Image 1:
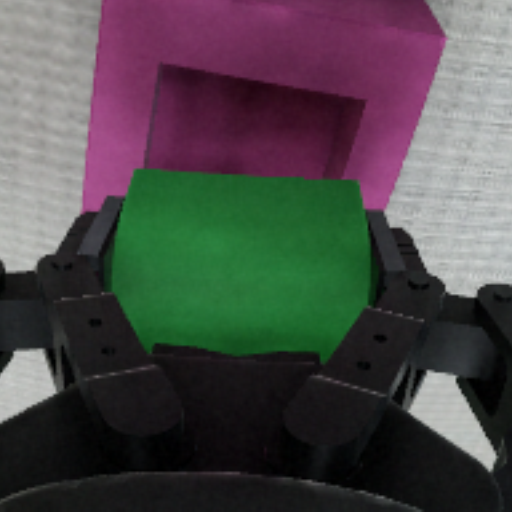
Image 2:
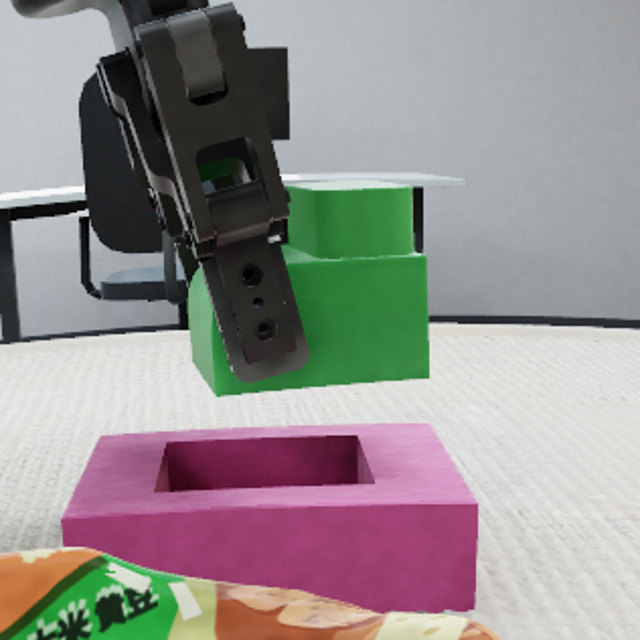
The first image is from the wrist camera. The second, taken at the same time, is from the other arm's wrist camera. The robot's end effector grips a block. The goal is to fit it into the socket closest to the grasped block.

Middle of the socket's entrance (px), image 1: (243, 167)
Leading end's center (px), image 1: (241, 260)
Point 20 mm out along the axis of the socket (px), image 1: (241, 206)
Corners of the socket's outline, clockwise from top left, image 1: (158, 62), (367, 100), (315, 254), (134, 223)
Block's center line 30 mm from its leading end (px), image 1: (236, 332)
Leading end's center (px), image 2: (304, 368)
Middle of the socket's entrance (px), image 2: (263, 460)
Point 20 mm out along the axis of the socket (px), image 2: (261, 399)
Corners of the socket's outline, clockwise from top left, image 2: (166, 442), (358, 435), (375, 484), (153, 493)
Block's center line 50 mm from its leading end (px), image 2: (294, 211)
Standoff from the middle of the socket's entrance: 0.029 m
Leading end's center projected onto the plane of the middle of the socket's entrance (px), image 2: (306, 457)
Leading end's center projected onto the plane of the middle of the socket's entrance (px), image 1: (244, 201)
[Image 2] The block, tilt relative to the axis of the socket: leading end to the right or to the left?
Right
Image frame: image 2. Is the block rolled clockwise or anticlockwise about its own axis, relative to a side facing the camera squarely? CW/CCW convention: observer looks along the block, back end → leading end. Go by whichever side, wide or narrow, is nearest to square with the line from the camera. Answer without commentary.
Anticlockwise
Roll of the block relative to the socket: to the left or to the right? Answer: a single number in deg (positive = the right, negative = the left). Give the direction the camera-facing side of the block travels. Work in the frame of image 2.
8
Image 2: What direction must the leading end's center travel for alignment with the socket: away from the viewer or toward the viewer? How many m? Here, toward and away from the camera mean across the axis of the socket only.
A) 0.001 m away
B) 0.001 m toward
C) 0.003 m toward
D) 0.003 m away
C
